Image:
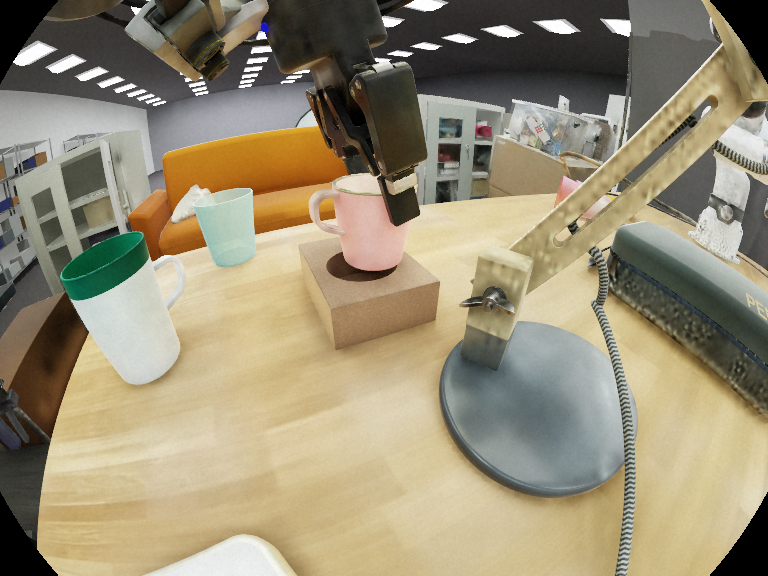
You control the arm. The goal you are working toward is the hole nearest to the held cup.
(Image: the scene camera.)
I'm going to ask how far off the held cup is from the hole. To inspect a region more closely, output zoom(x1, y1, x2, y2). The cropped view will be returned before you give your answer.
zoom(280, 140, 460, 320)
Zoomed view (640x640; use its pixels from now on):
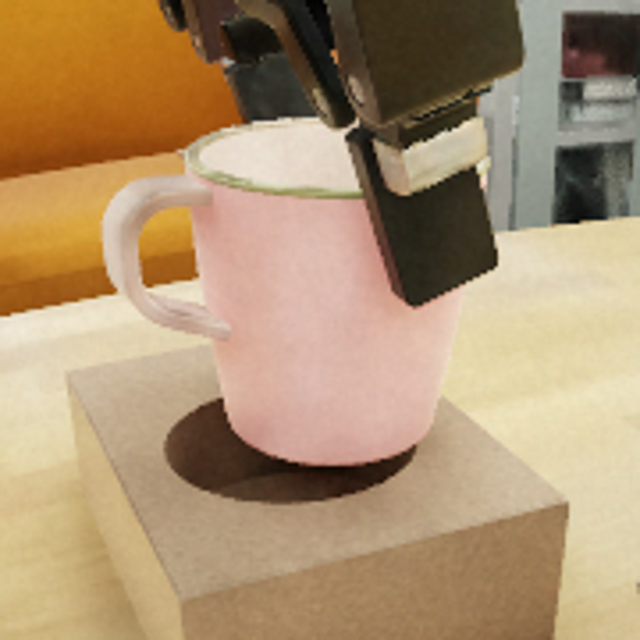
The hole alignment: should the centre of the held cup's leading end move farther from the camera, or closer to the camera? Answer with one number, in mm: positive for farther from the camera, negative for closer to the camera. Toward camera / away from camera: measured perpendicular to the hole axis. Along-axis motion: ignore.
-7.4
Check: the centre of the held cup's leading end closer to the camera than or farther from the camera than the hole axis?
Farther
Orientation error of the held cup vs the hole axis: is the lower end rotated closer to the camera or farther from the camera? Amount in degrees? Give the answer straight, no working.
Farther, 2°
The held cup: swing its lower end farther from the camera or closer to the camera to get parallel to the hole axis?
Closer
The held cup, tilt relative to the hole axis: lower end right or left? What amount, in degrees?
Left, 2°
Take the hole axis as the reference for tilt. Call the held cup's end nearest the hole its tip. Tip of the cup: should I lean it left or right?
Right.
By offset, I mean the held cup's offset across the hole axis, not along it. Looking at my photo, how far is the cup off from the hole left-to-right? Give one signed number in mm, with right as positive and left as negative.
+9.6 mm
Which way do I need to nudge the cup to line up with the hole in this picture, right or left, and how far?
Left, 9.6 mm
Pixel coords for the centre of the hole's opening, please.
(290, 438)
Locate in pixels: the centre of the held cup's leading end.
(330, 416)
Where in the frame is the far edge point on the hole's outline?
(291, 385)
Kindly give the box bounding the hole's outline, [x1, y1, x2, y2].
[163, 385, 418, 503]
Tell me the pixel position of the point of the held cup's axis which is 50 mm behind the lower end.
(334, 219)
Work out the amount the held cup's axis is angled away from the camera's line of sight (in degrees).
62°
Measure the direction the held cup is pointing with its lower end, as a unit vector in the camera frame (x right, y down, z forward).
[-0.04, 0.83, 0.56]
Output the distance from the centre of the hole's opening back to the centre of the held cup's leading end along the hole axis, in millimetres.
1.7 mm
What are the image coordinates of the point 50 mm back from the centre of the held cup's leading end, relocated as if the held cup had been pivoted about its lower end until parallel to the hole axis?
(326, 217)
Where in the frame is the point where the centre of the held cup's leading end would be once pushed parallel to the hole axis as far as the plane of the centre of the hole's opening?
(330, 423)
